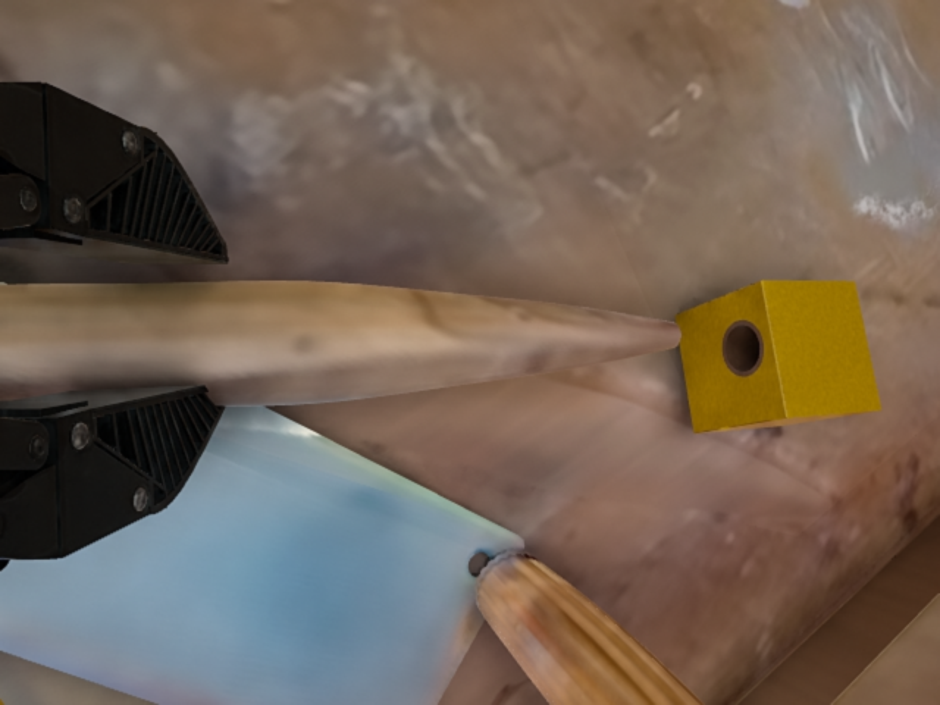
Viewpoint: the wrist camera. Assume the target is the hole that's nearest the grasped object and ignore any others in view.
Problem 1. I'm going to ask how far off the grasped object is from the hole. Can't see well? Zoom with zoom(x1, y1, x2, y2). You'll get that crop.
zoom(550, 180, 880, 510)
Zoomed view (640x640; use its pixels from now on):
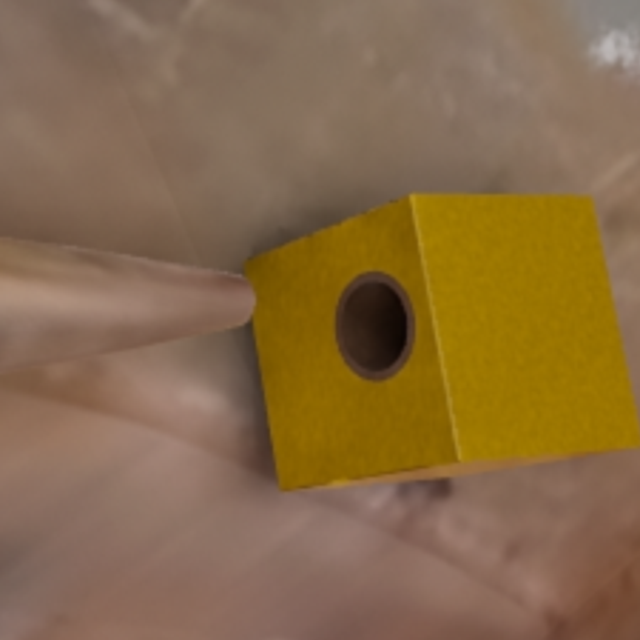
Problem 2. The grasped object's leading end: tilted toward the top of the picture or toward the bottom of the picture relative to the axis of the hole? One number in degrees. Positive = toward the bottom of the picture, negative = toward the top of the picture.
0
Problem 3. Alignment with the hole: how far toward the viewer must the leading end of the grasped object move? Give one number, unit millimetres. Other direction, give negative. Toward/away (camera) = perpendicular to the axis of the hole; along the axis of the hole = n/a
0
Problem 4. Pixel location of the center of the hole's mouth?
[373, 326]
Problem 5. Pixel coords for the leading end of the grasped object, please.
[248, 300]
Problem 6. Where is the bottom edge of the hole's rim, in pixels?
[374, 371]
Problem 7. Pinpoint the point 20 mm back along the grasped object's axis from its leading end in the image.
[148, 302]
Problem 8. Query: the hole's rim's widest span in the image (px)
91
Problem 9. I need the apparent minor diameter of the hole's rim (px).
66
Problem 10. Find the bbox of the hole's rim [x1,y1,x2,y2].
[341, 281, 407, 371]
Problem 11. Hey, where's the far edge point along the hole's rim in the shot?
[341, 326]
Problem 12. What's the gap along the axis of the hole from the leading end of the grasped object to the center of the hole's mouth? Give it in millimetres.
27 mm
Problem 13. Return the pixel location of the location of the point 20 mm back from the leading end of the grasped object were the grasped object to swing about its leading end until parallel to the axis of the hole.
[149, 302]
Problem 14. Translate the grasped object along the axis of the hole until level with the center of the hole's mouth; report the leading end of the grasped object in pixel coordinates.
[372, 297]
